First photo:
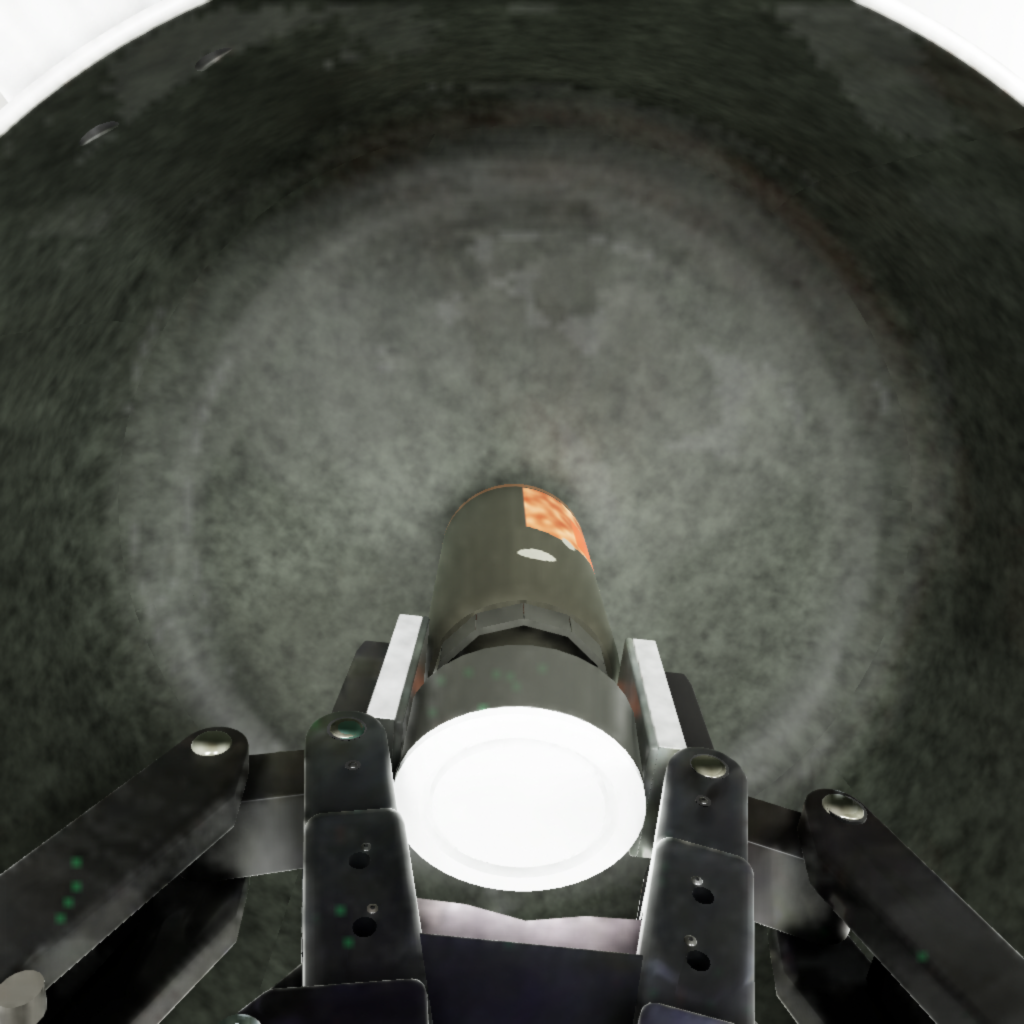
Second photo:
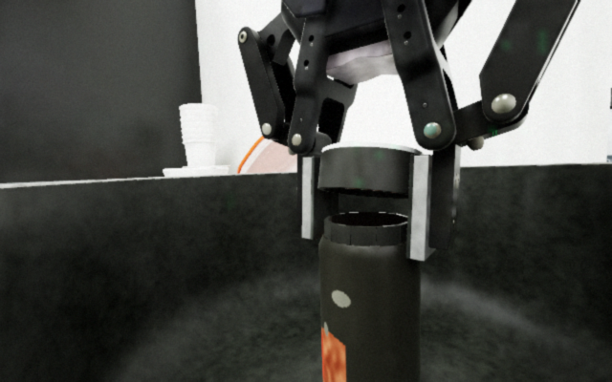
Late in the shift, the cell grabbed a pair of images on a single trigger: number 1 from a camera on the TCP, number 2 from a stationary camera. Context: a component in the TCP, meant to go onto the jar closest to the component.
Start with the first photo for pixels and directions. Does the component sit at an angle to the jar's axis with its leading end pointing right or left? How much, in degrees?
3 deg right
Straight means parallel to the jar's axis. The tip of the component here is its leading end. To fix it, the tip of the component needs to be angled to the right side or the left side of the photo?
It needs to be angled to the left side.
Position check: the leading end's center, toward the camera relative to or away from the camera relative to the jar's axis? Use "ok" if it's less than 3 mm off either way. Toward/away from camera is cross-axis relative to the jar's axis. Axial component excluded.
ok
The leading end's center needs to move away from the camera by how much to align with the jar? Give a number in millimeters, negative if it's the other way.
-0.2
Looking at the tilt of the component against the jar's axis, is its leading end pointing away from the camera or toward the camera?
toward
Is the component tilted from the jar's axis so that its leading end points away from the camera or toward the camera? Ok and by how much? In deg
11 deg toward
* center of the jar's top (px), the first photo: (520, 702)
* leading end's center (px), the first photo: (520, 735)
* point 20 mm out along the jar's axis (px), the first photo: (524, 767)
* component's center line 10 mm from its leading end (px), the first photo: (519, 778)
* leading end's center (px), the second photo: (367, 193)
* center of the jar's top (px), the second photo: (367, 218)
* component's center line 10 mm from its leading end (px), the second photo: (369, 169)
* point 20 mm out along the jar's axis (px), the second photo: (366, 170)
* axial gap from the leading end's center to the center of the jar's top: 10.3 mm
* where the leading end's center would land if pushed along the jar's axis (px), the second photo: (368, 218)
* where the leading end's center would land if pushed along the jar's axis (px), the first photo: (519, 704)
